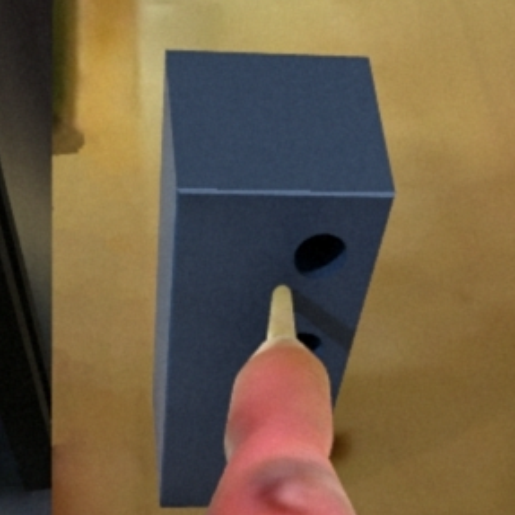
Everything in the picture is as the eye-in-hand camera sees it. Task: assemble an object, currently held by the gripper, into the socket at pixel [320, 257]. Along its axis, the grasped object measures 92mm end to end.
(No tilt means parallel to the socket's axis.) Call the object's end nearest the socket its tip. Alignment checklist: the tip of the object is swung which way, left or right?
right

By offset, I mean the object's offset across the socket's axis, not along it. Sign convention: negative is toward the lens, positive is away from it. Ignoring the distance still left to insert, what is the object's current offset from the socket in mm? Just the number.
5

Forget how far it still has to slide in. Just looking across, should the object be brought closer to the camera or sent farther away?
closer

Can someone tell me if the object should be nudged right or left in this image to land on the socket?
It should be nudged right.

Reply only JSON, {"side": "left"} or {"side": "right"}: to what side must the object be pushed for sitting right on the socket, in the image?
{"side": "right"}

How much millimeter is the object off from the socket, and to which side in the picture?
7 mm to the left

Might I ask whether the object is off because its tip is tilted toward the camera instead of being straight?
No

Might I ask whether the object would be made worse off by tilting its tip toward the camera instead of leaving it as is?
No

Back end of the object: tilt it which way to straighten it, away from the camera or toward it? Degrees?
Away from the camera, 15°
